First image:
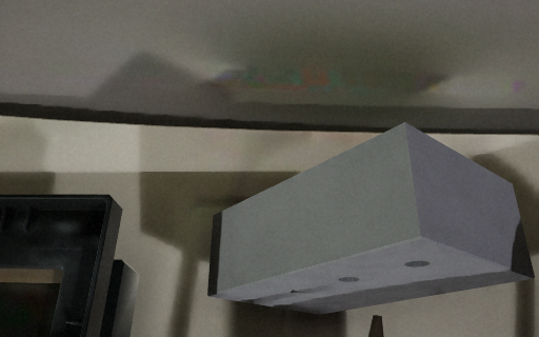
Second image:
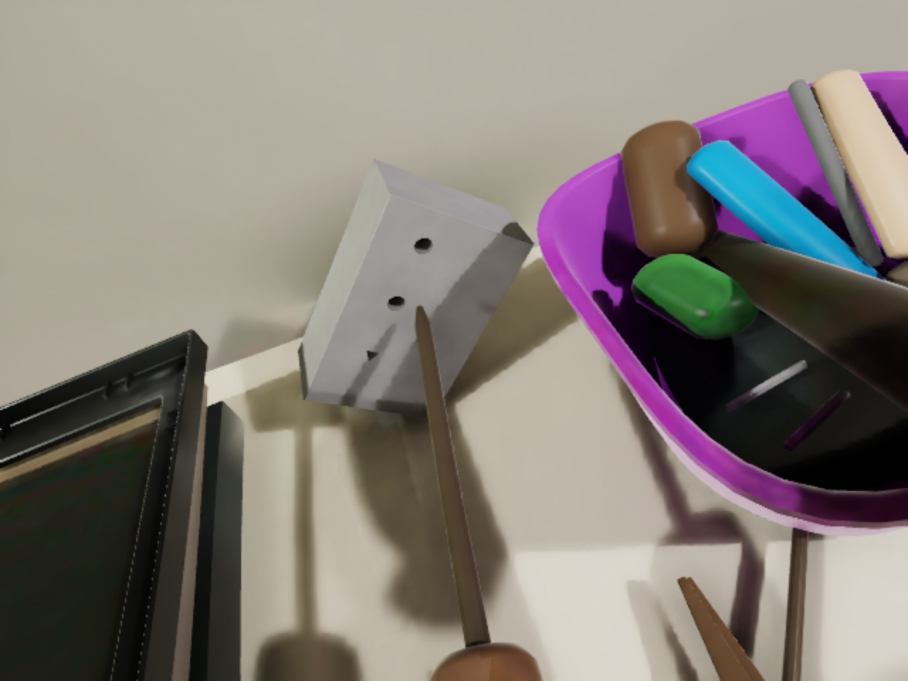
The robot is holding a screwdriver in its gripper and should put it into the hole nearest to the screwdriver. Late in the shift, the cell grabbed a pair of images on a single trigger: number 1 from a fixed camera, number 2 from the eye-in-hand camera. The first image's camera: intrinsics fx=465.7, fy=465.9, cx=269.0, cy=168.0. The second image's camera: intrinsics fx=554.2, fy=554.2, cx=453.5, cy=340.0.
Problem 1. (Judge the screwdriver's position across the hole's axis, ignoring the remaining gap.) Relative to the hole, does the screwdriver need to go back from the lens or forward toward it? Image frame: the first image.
Back from the lens, 1.5 mm.
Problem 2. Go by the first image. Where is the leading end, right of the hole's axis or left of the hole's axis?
right
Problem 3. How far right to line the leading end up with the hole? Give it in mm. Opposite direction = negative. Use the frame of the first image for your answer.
-7.3
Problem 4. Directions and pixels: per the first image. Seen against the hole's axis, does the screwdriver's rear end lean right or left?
left
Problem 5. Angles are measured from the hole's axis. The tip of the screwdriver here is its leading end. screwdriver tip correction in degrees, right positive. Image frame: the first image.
-9
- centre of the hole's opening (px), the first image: (349, 279)
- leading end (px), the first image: (377, 315)
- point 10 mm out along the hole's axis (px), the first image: (351, 314)
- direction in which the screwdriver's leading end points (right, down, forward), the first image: [0.16, -0.92, 0.37]
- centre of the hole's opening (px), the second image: (396, 303)
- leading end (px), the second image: (419, 308)
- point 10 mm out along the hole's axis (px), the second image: (402, 320)
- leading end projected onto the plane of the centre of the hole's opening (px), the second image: (412, 290)
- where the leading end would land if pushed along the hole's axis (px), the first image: (374, 277)
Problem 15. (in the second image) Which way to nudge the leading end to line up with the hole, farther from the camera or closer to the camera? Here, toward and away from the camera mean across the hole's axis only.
farther
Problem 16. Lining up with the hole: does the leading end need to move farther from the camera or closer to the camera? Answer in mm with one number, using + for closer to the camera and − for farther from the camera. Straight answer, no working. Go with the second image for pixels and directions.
-2.7
